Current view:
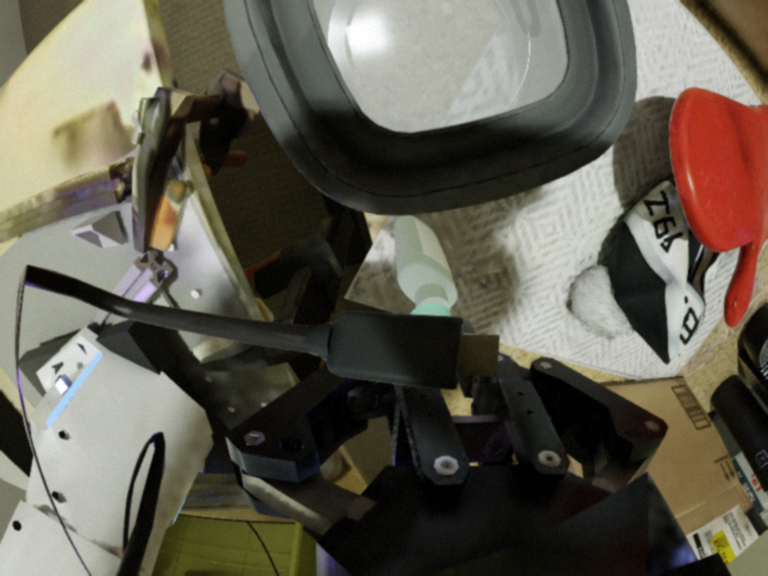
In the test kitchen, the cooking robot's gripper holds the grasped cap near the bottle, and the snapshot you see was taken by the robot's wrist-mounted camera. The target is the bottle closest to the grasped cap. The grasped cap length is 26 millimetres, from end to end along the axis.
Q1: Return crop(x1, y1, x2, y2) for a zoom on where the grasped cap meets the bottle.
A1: crop(390, 260, 490, 360)
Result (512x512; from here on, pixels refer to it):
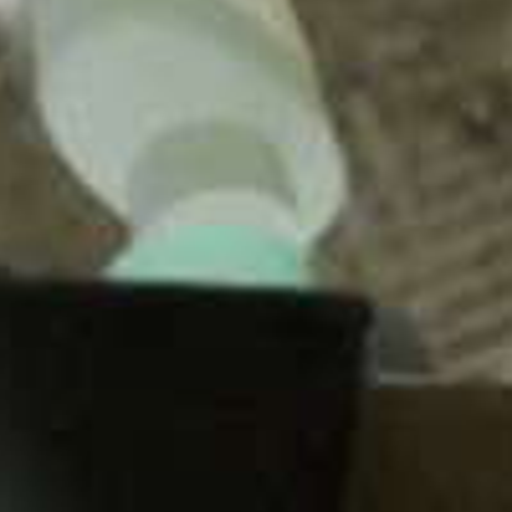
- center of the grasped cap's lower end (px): x=205, y=306
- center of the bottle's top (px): x=222, y=261
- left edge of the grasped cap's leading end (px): x=94, y=328
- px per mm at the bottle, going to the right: 9.9
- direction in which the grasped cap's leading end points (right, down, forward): [-0.01, -0.57, 0.82]
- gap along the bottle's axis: 4.2 mm
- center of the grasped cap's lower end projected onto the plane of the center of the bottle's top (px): x=200, y=281
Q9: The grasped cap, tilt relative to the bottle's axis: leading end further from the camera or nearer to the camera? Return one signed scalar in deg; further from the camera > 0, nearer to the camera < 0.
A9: -3
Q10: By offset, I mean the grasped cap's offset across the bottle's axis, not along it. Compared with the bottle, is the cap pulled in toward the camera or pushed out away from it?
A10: Pushed out
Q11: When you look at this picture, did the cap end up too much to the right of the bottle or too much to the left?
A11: left
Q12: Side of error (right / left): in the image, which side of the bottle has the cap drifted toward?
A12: Left
